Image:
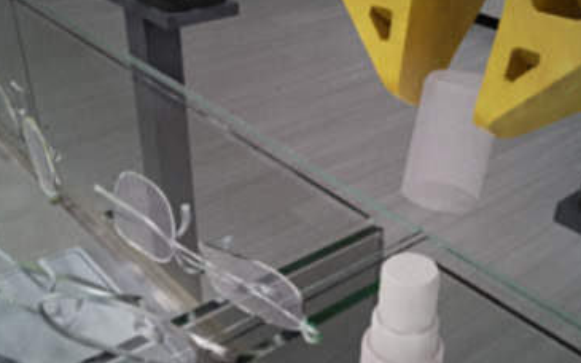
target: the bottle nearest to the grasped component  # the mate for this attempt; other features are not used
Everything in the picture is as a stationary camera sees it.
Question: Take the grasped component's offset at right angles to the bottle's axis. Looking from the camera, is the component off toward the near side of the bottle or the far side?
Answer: Far side
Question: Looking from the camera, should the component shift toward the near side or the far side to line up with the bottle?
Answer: Near side
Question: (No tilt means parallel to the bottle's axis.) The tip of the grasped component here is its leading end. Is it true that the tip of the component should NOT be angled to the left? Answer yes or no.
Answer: yes
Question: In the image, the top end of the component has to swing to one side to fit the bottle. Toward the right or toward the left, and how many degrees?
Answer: Toward the left, 5°
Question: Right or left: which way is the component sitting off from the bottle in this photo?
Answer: right
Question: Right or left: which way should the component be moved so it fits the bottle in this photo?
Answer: left
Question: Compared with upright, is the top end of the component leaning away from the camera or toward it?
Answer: away
